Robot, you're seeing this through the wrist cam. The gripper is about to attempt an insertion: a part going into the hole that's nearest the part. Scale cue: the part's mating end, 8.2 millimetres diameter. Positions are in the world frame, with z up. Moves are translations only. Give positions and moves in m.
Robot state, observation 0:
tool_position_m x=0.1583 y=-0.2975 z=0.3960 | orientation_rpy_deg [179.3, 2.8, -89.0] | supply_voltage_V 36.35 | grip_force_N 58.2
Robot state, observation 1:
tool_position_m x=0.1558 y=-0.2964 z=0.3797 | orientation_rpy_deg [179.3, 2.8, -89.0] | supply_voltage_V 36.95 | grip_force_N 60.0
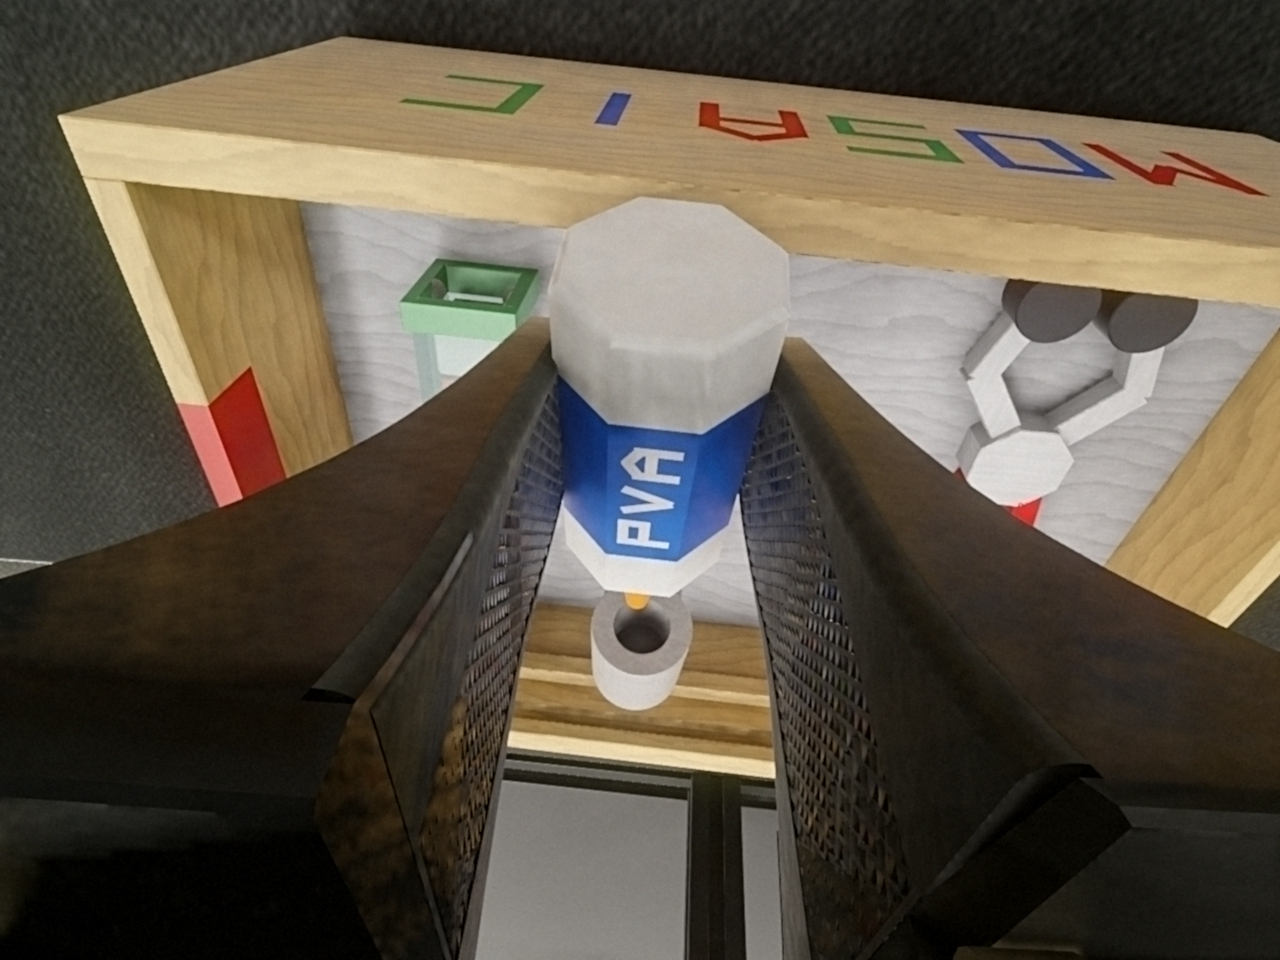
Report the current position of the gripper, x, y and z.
x=0.1558 y=-0.2964 z=0.3797
